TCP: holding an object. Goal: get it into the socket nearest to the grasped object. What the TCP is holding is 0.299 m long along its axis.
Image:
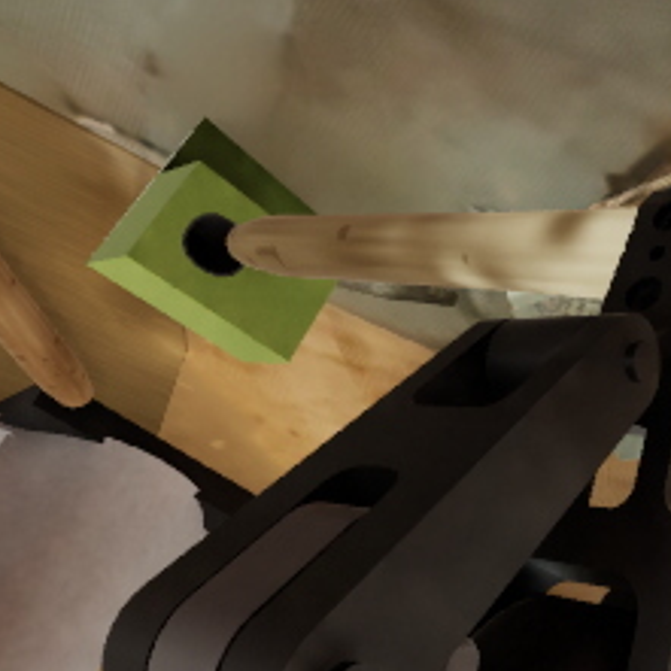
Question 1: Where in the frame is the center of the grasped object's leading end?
x=249, y=244
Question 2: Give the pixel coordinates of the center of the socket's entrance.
x=217, y=245
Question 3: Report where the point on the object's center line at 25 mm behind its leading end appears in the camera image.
x=288, y=245
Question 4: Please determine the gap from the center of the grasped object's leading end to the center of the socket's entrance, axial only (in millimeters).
37.2
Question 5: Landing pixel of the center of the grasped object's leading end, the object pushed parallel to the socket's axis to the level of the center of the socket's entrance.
x=200, y=253
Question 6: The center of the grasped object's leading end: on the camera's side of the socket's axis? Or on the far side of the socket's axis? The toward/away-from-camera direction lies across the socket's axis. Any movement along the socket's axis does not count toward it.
camera's side
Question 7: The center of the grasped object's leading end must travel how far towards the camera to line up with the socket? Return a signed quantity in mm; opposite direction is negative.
-6.7
